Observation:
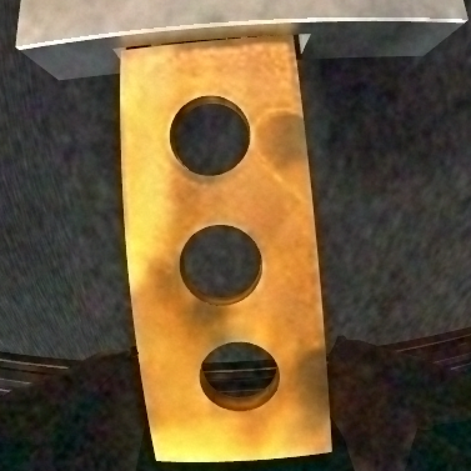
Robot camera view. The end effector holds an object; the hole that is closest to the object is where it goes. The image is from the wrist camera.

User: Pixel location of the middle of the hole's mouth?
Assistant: x=212, y=49
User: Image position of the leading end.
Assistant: x=207, y=45
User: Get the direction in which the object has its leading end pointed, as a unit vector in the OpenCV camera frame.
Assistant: [-0.08, -0.99, 0.14]
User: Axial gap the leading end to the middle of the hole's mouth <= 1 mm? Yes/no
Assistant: Yes
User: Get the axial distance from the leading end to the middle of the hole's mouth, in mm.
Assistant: 0 mm
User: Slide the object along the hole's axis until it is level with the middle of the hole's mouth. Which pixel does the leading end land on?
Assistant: x=207, y=43
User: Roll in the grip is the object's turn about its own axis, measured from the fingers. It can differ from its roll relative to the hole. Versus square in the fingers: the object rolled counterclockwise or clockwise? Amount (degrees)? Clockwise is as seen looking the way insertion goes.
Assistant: Counterclockwise, 1 degree
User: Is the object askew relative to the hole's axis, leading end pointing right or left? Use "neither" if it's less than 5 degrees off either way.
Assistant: neither
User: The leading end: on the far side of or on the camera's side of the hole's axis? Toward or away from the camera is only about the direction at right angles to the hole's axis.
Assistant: Camera's side
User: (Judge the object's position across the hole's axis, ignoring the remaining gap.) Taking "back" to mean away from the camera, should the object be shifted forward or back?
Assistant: back
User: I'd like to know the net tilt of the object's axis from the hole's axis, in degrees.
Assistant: 0 degrees
